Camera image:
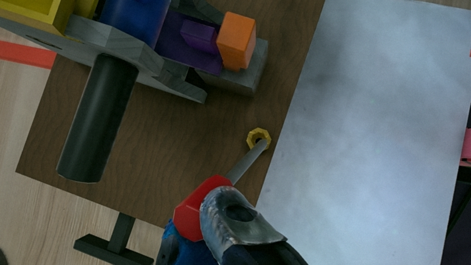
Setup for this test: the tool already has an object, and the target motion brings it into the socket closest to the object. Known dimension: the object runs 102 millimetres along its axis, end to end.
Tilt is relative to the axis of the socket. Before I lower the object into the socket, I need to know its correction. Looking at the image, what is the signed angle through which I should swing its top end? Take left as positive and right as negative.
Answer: -16.9°
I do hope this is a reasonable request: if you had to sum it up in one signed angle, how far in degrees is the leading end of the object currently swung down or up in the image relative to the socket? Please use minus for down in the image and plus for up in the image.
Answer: +18.7°
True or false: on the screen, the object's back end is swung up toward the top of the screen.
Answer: False
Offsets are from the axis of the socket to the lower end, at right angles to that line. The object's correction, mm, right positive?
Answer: -4.7 mm
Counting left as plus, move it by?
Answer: 4.7 mm
